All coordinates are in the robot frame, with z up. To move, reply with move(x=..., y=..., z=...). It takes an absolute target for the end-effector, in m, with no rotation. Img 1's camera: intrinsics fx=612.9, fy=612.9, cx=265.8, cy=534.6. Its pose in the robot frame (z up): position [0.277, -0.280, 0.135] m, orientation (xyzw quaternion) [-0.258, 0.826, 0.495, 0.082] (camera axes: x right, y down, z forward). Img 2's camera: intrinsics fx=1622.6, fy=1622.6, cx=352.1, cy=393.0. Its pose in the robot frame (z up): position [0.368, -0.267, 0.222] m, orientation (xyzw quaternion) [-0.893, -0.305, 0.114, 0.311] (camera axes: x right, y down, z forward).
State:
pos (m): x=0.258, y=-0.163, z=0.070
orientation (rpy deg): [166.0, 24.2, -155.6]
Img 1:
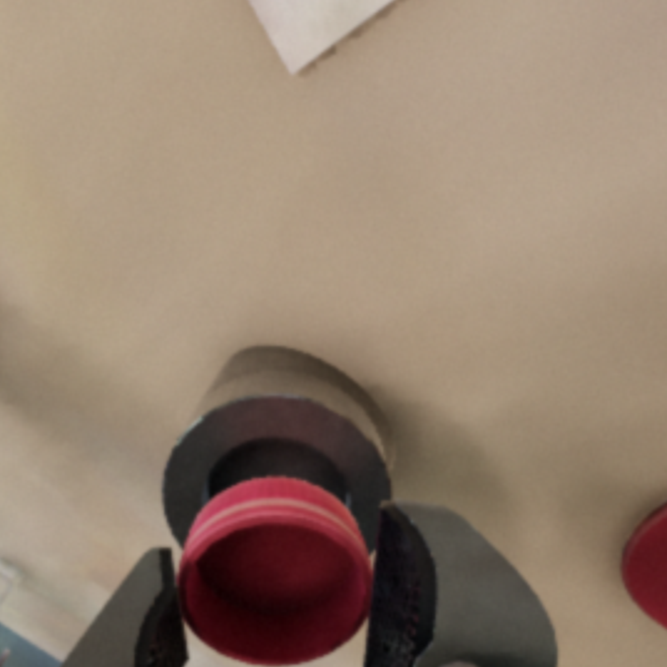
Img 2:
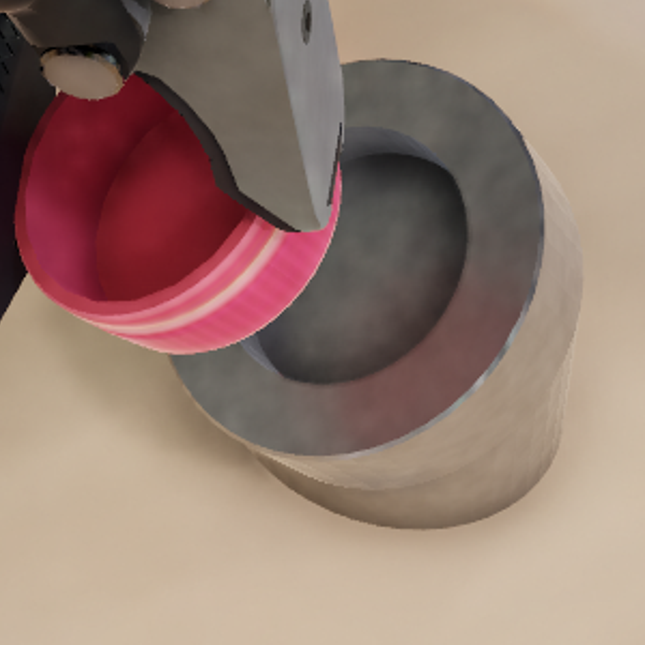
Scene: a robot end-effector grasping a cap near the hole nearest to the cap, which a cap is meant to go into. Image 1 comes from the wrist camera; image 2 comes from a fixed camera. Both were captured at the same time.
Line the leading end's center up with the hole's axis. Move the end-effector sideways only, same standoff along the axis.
move(x=0.255, y=-0.156, z=0.074)
